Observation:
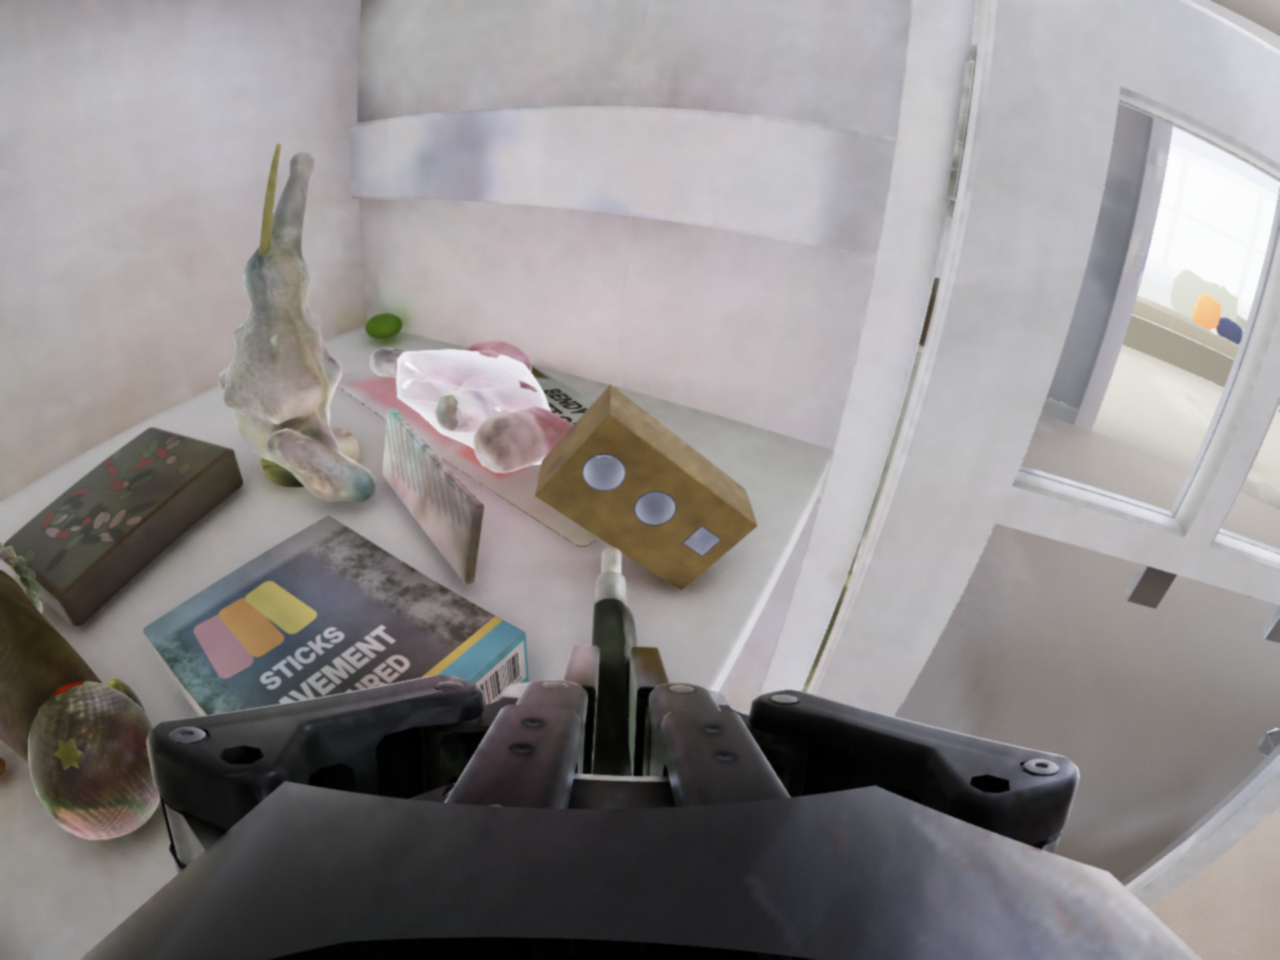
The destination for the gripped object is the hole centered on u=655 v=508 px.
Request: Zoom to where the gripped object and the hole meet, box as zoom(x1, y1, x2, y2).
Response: zoom(520, 450, 720, 650)
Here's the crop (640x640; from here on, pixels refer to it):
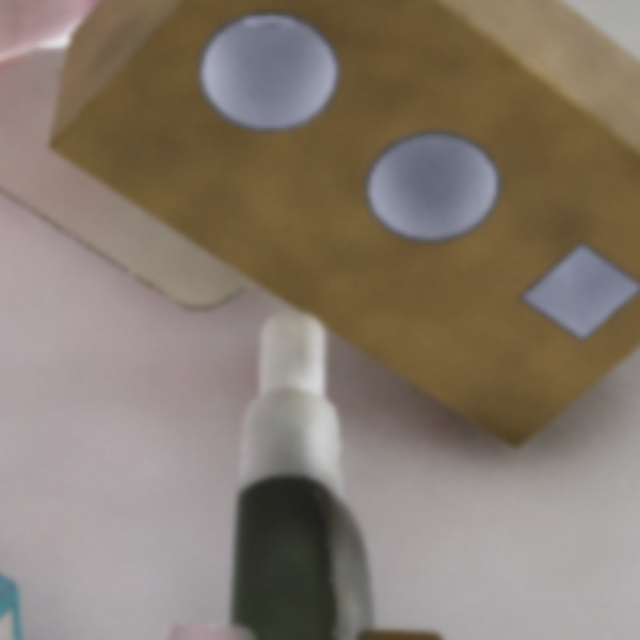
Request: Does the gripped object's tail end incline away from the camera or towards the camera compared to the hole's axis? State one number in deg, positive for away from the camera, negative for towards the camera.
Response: 7
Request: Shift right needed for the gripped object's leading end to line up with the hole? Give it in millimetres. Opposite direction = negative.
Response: 15.1
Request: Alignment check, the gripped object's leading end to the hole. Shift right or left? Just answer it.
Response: Right
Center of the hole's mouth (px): (432, 188)
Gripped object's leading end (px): (293, 330)
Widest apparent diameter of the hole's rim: 126 px
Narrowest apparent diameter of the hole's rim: 102 px
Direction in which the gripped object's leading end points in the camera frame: [-0.03, -0.64, 0.77]
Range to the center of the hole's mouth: 20.6 cm
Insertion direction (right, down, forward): [-0.04, -0.54, 0.84]
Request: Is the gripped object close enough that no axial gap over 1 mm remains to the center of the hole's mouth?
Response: No
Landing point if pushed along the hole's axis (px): (292, 193)
